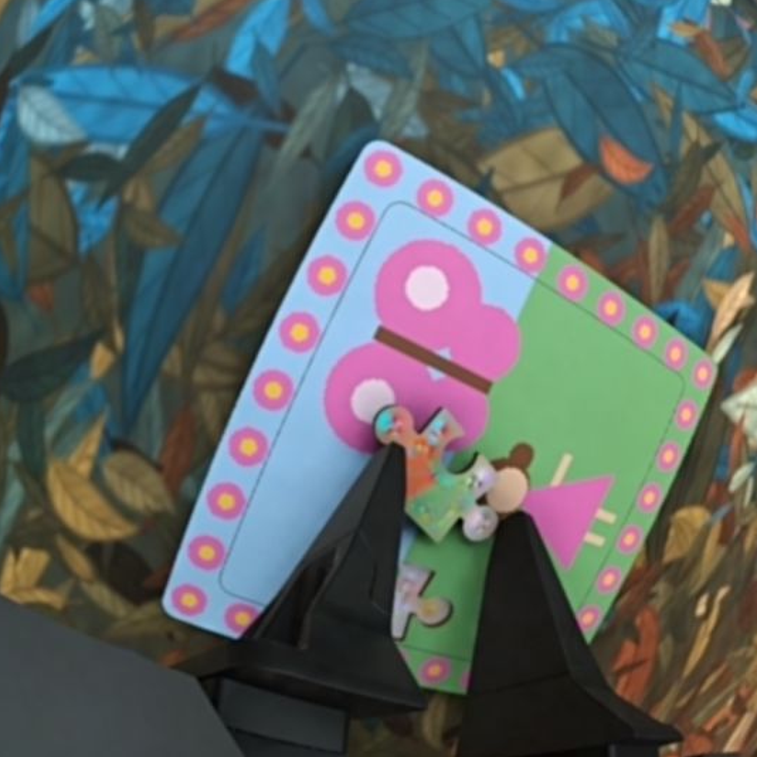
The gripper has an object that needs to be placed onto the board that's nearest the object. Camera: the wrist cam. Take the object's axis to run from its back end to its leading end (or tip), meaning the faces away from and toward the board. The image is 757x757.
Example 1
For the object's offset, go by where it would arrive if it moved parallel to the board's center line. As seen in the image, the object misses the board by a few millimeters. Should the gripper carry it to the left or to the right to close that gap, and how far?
To the right, 15 mm

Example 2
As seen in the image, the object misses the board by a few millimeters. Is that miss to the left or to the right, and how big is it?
To the left, 15 mm

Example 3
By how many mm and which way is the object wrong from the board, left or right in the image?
15 mm left

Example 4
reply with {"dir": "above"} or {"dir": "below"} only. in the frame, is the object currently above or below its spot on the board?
{"dir": "above"}

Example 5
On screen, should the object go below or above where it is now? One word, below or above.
below

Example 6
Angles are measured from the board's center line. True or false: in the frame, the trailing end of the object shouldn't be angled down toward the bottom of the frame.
True

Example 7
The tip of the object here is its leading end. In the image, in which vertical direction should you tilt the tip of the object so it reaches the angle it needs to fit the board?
Down

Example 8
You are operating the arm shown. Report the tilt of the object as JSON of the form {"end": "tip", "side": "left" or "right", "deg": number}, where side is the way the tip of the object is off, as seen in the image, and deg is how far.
{"end": "tip", "side": "left", "deg": 5}

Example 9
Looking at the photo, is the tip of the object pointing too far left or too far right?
It's pointing too far left.
